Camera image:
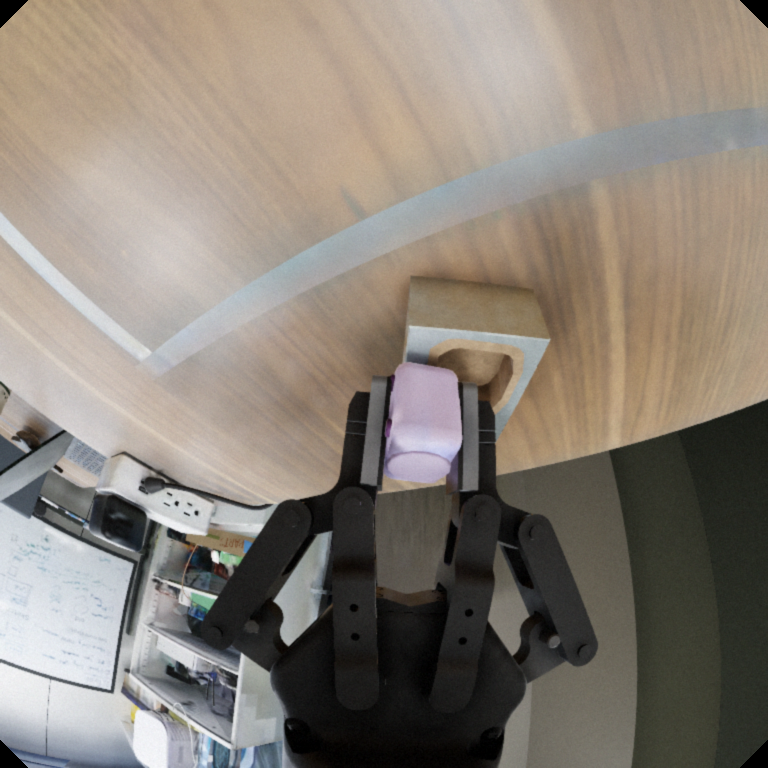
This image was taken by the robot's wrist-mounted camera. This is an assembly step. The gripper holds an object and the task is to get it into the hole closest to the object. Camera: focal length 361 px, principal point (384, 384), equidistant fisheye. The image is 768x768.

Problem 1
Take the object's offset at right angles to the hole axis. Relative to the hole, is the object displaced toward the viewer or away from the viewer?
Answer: Toward the viewer

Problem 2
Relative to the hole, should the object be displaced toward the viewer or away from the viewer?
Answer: Away from the viewer

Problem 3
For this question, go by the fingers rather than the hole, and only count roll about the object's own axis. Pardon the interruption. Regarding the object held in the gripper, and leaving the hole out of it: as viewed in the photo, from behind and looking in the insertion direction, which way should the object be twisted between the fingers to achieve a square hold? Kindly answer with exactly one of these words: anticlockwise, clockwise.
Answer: anticlockwise

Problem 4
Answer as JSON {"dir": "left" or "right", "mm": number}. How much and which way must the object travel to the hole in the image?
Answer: {"dir": "right", "mm": 19.7}

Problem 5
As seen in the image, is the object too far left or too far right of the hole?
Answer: Too far left
